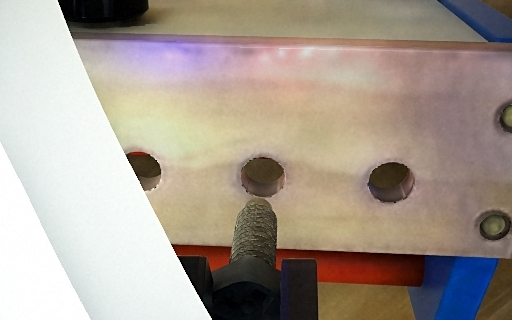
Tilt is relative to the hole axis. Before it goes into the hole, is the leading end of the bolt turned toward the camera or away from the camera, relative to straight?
away
